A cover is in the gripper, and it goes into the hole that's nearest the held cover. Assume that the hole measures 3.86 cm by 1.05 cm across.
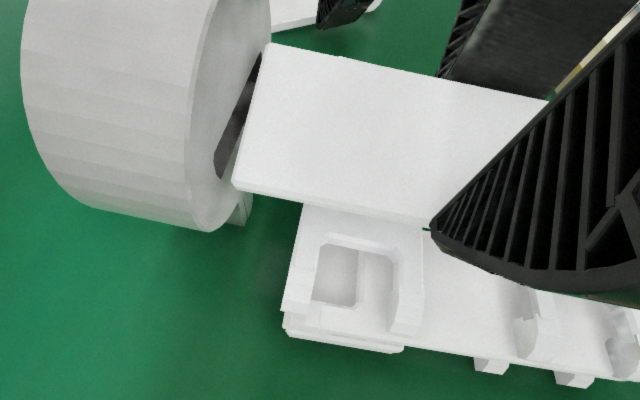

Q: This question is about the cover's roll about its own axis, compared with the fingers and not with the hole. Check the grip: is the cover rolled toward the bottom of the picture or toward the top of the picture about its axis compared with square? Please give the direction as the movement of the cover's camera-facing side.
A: Down
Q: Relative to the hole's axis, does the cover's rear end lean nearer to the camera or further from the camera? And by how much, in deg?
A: 1 degree nearer
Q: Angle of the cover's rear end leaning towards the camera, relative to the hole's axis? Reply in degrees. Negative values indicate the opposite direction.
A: +1
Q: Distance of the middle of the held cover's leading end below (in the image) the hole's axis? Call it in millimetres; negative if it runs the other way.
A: +0.5
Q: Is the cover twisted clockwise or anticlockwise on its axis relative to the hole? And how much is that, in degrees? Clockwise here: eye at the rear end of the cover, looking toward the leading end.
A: 21 degrees anticlockwise
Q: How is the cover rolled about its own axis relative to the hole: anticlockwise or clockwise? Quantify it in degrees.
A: 21 degrees anticlockwise
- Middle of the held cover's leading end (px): (251, 116)
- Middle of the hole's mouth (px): (241, 111)
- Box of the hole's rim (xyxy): [213, 53, 261, 177]
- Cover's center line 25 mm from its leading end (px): (349, 136)
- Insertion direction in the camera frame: [-0.97, -0.22, -0.05]
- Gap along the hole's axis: 2.7 mm
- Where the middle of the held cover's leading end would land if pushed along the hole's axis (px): (240, 113)
